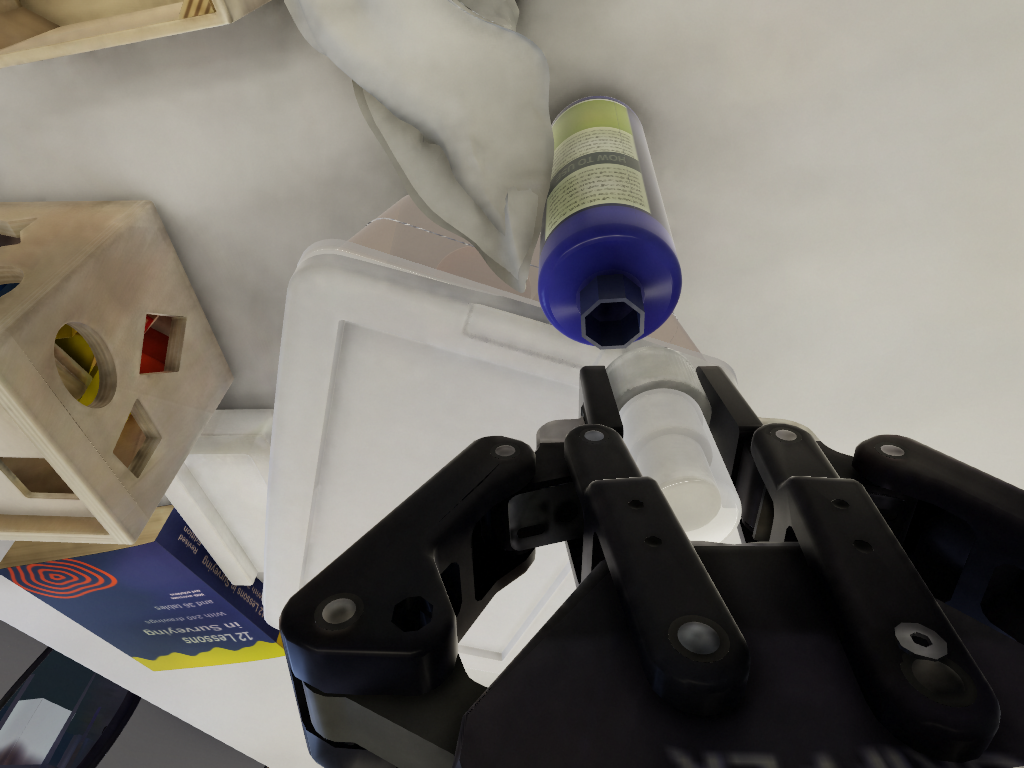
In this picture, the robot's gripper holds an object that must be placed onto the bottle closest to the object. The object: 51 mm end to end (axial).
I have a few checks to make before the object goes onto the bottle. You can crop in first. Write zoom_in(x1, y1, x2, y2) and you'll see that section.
zoom_in(450, 150, 960, 660)
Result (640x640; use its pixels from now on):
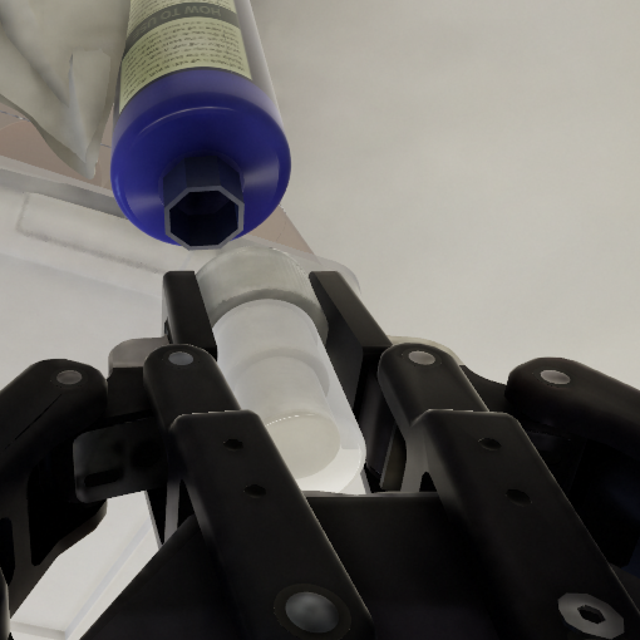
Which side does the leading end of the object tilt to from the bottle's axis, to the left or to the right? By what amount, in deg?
Left, 4°
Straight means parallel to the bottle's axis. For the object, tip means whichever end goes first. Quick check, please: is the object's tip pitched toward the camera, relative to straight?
No
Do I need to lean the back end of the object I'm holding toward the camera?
No.
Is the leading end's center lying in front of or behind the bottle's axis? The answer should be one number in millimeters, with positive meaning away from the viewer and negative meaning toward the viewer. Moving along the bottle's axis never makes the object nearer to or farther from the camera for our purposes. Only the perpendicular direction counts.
-3.9
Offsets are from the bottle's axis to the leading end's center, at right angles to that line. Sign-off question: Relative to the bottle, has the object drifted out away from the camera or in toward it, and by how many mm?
In toward the camera, 3.9 mm
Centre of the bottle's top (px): (204, 219)
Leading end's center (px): (247, 301)
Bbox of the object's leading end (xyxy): [184, 245, 311, 352]
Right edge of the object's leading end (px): (311, 291)
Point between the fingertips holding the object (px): (245, 308)
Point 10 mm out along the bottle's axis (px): (206, 242)
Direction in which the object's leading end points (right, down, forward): [0.02, -0.51, 0.86]
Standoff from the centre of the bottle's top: 37.5 mm
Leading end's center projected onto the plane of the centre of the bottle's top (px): (232, 203)
